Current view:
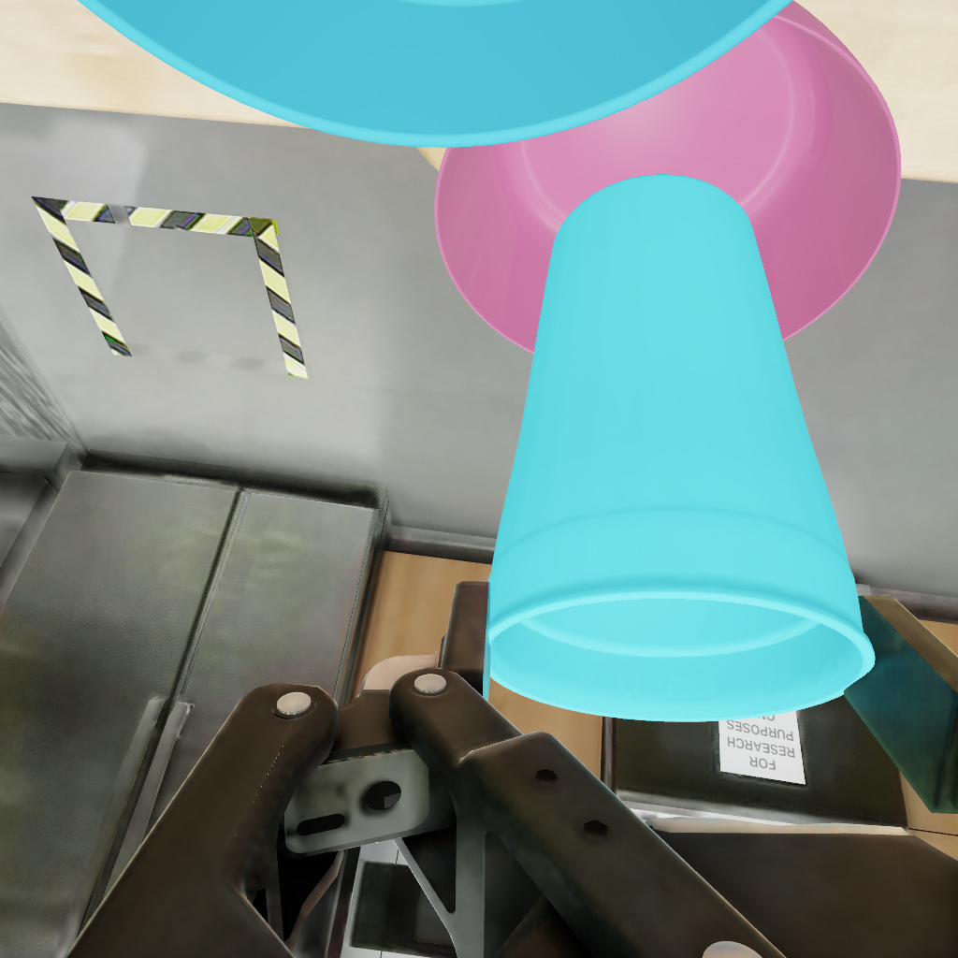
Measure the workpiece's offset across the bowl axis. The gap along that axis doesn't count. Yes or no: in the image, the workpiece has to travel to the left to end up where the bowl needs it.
No
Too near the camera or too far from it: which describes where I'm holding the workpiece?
Too far from it.
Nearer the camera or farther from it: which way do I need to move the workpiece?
Nearer the camera.
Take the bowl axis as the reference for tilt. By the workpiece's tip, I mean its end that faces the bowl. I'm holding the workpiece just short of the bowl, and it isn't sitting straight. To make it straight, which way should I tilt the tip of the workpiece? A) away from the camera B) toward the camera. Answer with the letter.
A
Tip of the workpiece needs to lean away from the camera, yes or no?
Yes
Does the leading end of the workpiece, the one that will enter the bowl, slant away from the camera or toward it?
toward
